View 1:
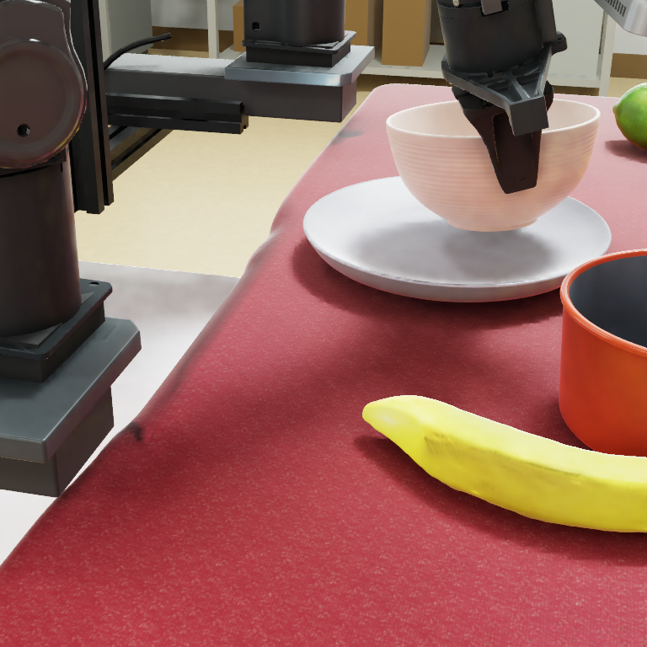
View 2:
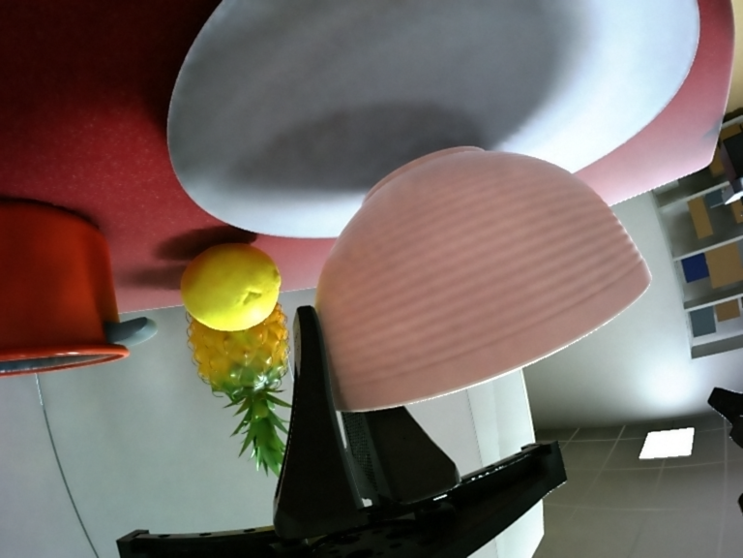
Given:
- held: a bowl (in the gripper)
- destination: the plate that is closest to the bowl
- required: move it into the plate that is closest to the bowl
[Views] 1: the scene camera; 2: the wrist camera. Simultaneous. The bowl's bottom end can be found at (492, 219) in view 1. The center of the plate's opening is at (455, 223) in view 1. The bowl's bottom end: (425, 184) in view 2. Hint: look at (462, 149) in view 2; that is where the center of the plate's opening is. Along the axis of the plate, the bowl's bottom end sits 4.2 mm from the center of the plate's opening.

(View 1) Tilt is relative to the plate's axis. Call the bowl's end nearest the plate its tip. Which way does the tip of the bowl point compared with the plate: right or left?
Right
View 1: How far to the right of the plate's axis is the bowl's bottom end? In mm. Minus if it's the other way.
26.5
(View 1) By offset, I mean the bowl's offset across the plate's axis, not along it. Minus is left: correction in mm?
-26.5 mm
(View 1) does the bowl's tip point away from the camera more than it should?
no
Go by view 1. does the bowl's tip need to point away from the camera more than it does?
yes
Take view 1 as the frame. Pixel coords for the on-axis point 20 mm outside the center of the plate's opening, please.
(456, 196)
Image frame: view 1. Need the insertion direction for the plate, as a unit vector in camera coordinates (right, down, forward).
[-0.01, 0.90, 0.44]
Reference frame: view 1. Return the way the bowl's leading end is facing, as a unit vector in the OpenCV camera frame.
[0.08, 0.94, 0.34]
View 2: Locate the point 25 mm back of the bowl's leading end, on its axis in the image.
(448, 232)
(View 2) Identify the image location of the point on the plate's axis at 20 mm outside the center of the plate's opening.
(477, 192)
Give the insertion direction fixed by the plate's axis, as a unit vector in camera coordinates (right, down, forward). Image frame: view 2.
[-0.24, -0.96, 0.14]
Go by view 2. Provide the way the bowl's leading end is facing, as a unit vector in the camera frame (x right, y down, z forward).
[-0.36, -0.92, 0.17]
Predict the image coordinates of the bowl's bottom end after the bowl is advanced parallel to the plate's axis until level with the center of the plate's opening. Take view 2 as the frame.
(423, 176)
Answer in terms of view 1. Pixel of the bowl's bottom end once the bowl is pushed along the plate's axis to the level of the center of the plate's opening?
(492, 225)
